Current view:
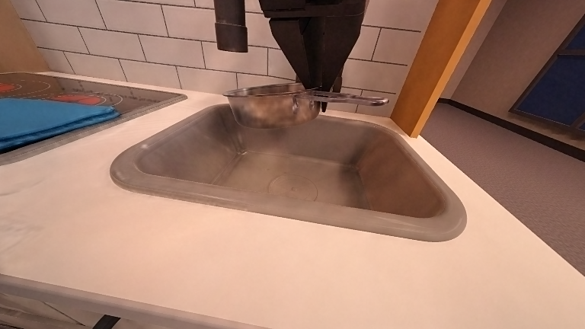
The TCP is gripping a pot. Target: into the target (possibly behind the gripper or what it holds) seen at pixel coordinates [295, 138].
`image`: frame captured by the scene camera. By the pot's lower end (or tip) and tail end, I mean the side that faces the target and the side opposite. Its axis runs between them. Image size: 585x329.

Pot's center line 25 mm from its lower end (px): (275, 92)
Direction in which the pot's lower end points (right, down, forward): [0.08, 0.88, 0.47]
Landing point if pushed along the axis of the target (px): (277, 126)
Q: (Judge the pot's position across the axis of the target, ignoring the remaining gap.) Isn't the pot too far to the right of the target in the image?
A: No
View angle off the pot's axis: 77°
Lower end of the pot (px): (278, 117)
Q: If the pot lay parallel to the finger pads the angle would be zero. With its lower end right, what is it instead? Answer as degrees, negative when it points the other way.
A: +7
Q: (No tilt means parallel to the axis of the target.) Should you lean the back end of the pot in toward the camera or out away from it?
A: toward
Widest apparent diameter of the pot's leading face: 80 px
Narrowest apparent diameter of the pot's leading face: 19 px
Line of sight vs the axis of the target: 65°
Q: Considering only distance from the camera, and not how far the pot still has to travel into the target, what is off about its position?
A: It is too far from the camera
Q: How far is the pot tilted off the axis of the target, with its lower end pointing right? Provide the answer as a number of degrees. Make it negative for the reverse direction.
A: +10
